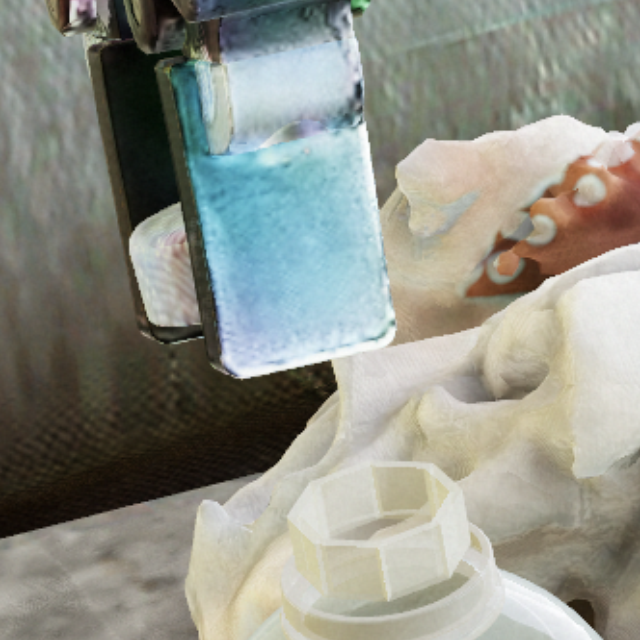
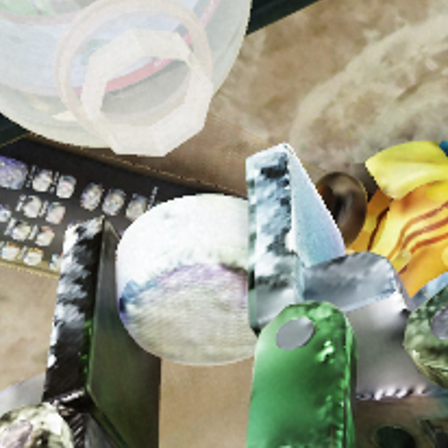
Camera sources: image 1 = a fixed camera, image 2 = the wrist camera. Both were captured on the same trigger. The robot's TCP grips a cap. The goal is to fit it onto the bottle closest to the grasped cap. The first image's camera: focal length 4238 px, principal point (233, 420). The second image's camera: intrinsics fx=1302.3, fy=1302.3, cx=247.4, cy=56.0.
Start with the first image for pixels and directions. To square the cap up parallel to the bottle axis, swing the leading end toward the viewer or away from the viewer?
away
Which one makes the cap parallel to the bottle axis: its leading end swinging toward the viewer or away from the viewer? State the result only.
away
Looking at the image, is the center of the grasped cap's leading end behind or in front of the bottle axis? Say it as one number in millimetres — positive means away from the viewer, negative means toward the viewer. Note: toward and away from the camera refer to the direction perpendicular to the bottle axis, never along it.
1
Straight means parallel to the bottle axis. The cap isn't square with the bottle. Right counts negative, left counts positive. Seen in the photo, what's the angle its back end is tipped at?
6°
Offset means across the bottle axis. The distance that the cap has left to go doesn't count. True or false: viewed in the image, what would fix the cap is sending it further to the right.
True
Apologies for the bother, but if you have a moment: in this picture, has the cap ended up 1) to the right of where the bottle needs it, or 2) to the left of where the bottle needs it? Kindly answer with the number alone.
2
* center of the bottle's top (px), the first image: (374, 503)
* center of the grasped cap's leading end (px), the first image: (257, 288)
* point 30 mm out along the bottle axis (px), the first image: (335, 287)
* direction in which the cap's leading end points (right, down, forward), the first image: [0.29, 0.93, 0.23]
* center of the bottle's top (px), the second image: (152, 103)
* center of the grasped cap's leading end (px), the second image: (205, 257)
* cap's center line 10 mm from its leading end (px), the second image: (208, 308)
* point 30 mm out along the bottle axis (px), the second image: (200, 203)
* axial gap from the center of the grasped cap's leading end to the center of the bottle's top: 31 mm
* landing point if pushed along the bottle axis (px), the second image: (155, 149)
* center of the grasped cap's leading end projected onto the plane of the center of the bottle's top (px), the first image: (299, 511)
